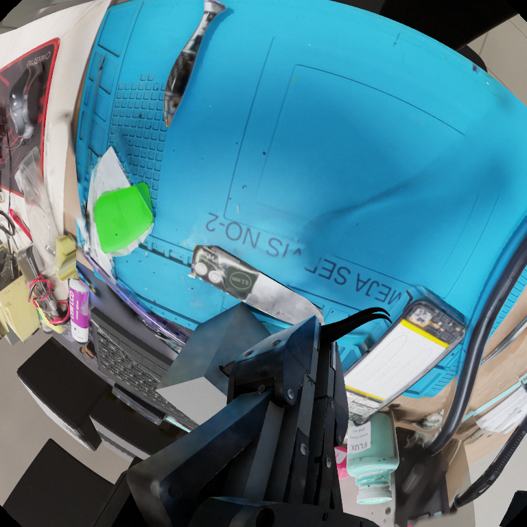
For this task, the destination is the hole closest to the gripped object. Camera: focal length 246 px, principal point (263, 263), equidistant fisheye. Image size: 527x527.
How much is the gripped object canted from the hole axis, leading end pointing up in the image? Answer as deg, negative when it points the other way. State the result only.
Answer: 0.7
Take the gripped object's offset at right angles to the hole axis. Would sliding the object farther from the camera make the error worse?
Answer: No
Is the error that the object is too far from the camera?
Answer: No
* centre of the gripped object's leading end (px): (225, 371)
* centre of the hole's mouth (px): (225, 371)
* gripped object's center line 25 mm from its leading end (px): (254, 361)
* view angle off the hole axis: 45.9 degrees
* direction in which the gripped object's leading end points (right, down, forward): [-0.77, 0.47, 0.43]
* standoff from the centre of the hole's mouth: 2.3 mm
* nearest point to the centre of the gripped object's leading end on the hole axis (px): (227, 371)
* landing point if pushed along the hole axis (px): (223, 371)
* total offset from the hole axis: 1.7 mm
